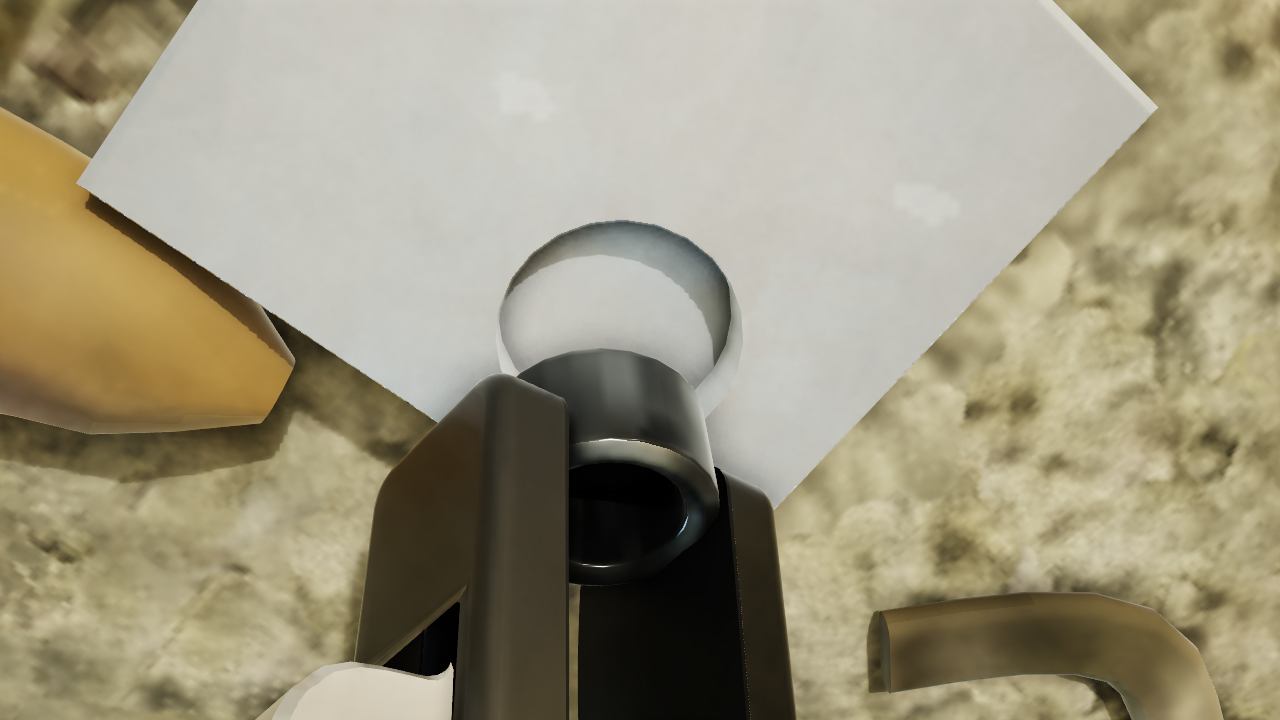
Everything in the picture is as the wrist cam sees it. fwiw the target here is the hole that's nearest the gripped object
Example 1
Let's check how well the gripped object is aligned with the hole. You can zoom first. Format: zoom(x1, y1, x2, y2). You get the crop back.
zoom(320, 50, 920, 650)
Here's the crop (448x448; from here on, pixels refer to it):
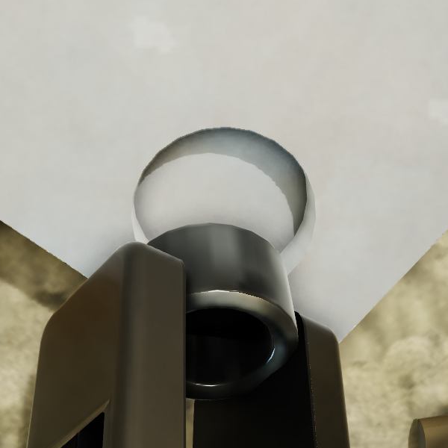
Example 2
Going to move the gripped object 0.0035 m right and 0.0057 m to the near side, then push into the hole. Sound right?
No. Swing the gripped object's rear end 20.0 deg to the near side, pivoting on its leading end. Then make that move, and guide it straight in.
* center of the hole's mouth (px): [224, 216]
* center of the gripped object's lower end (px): [207, 278]
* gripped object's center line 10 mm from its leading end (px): [213, 340]
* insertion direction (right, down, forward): [-0.09, -0.39, 0.92]
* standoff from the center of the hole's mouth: 0.0055 m
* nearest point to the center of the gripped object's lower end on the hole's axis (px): [228, 233]
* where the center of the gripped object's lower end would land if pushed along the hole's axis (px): [204, 260]
